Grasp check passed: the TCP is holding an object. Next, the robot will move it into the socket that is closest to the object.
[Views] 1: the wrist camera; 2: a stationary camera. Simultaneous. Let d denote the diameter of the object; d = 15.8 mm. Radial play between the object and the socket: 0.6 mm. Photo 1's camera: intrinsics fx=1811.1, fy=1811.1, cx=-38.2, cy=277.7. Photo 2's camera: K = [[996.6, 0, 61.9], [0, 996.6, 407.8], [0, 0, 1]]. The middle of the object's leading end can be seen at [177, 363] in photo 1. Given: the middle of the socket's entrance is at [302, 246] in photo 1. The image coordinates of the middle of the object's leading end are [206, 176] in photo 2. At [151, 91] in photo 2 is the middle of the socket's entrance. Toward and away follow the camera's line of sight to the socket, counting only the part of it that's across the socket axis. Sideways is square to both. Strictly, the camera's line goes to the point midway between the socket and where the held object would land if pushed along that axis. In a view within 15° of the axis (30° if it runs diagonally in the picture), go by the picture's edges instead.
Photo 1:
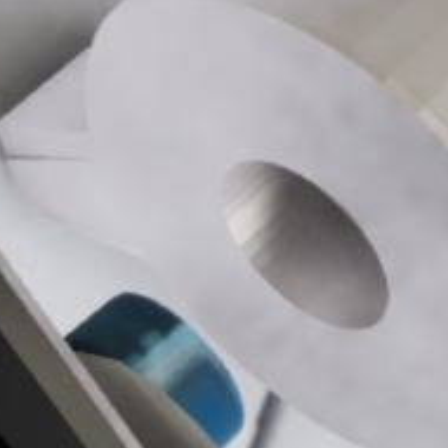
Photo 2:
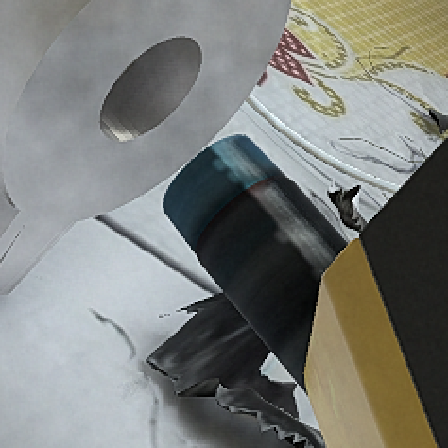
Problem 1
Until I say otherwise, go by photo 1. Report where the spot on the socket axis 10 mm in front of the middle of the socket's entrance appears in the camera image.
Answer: [220, 322]

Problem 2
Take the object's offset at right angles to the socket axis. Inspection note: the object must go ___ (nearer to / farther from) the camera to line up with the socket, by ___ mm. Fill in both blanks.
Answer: Nearer to, 3 mm

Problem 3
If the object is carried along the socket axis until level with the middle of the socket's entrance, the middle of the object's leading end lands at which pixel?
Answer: [287, 260]

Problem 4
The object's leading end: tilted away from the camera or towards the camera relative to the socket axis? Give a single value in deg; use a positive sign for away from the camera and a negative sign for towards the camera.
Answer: -2

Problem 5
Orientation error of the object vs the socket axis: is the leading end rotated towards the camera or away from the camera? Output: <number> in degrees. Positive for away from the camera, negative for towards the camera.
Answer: -2

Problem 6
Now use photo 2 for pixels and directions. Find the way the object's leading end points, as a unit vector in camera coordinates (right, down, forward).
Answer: [-0.55, -0.78, 0.31]

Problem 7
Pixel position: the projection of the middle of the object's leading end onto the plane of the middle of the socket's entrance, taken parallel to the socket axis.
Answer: [146, 109]

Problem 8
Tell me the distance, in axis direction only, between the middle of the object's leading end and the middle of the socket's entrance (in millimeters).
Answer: 14 mm

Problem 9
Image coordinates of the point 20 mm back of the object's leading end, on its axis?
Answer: [300, 286]

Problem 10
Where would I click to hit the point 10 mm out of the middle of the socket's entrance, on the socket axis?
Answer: [196, 140]

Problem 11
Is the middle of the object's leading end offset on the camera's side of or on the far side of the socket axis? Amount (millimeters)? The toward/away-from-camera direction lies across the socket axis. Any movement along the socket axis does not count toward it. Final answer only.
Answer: Far side, 3 mm

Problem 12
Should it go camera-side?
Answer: Yes.

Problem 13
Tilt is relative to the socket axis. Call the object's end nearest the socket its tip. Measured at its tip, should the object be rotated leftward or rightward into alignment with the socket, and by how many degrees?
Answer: Leftward, 2°

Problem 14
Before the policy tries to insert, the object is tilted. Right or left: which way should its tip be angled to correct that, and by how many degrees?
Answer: Left, 2 degrees
